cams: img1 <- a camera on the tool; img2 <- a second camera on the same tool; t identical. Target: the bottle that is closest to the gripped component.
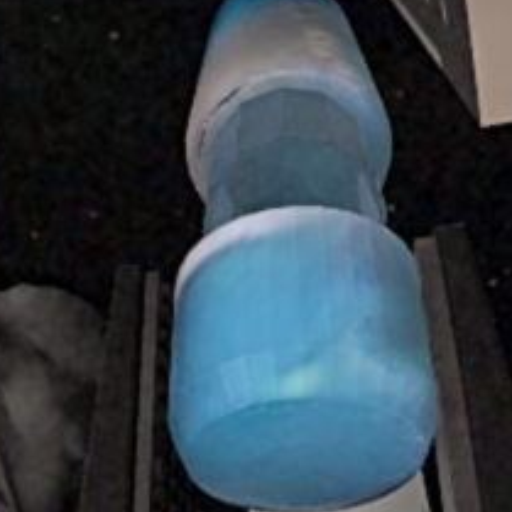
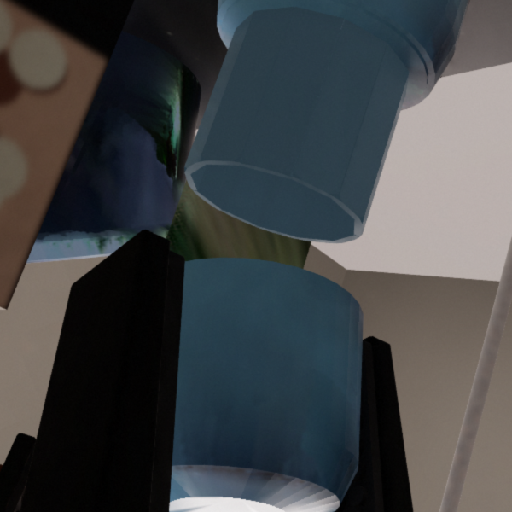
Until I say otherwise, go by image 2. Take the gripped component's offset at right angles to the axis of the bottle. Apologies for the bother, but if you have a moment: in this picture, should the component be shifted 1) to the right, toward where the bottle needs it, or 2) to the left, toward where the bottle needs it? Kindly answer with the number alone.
2
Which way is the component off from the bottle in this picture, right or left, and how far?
Right, 2 mm
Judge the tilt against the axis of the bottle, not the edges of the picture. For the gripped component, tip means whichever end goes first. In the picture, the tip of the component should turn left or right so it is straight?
right
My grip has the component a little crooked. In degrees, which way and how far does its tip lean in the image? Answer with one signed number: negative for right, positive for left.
12°
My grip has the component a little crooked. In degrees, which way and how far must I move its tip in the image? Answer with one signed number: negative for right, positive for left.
-12°
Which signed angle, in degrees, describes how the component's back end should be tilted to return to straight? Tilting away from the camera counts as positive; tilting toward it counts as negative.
+15°
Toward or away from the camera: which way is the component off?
Toward the camera
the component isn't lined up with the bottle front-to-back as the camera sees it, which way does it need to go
back, away from the camera
